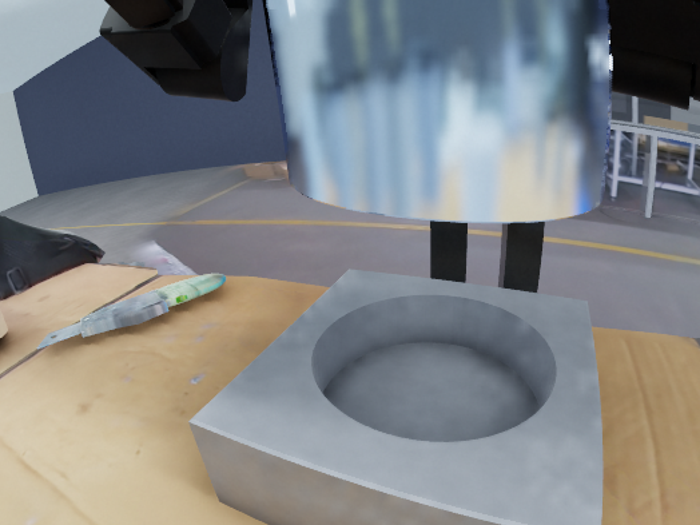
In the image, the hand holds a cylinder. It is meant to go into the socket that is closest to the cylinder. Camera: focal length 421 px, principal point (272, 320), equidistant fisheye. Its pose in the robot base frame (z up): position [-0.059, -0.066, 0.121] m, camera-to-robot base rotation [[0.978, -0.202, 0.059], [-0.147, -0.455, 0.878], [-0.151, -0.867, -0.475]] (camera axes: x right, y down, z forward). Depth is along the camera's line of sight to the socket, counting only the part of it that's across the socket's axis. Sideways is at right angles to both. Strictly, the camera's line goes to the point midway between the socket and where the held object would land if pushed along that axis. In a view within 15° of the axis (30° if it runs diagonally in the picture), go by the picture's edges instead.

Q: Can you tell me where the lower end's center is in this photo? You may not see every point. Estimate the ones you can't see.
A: (446, 168)

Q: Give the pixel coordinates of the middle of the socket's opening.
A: (435, 350)

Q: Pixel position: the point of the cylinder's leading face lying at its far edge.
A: (444, 142)

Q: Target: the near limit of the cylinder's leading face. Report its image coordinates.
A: (449, 223)

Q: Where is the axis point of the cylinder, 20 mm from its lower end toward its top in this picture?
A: (444, 93)

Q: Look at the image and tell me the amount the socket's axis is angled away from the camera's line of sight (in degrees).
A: 56

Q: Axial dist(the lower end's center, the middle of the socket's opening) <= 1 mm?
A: no

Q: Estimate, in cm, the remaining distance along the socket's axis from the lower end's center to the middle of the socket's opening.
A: 6.10 cm

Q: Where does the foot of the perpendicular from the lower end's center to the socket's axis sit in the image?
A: (436, 165)

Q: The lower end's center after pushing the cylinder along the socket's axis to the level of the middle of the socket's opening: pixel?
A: (442, 361)

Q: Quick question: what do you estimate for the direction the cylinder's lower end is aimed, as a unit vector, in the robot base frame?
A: [0.00, 0.07, -1.00]

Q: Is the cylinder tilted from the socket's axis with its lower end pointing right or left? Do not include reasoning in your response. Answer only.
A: left

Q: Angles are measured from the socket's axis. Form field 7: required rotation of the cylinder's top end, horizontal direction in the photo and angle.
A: Left, 2°

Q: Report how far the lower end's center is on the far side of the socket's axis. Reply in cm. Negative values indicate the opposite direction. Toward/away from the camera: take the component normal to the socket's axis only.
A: -0.60

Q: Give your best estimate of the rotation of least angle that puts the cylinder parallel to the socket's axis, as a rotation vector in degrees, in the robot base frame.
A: [-4, 0, 0]

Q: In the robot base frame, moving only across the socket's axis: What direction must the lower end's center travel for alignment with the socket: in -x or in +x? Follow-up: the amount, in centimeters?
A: 0.07 cm +x

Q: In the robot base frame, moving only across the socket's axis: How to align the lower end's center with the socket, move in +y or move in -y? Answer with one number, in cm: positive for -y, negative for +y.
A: -0.66

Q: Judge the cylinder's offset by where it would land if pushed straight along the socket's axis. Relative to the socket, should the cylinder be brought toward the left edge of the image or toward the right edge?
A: It should be brought toward the left edge.

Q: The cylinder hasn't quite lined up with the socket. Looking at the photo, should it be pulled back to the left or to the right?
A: It should be pulled back to the left.

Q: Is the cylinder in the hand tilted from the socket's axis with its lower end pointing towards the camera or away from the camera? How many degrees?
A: 3° away

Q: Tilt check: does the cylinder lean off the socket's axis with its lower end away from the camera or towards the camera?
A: away
